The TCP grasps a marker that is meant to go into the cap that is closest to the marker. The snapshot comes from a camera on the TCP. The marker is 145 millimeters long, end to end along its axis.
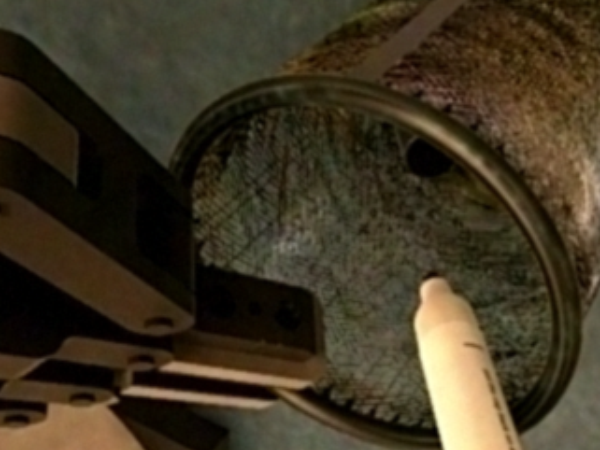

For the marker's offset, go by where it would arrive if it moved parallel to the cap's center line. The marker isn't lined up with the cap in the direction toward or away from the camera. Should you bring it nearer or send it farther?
Nearer

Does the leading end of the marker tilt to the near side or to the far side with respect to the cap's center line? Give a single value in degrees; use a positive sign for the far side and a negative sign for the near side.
1

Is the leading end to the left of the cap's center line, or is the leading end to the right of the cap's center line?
Left

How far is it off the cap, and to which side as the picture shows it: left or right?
8.2 mm to the left

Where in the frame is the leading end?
(430, 274)

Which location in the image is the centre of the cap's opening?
(431, 155)

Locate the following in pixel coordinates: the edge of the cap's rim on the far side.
(437, 176)

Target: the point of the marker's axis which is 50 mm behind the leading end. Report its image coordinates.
(475, 426)

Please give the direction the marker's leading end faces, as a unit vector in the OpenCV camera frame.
[-0.19, -0.54, 0.82]

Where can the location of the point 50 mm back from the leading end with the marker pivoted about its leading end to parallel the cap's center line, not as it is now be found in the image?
(472, 431)

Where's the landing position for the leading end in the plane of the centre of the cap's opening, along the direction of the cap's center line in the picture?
(409, 195)

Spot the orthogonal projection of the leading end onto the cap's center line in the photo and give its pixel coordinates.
(456, 231)
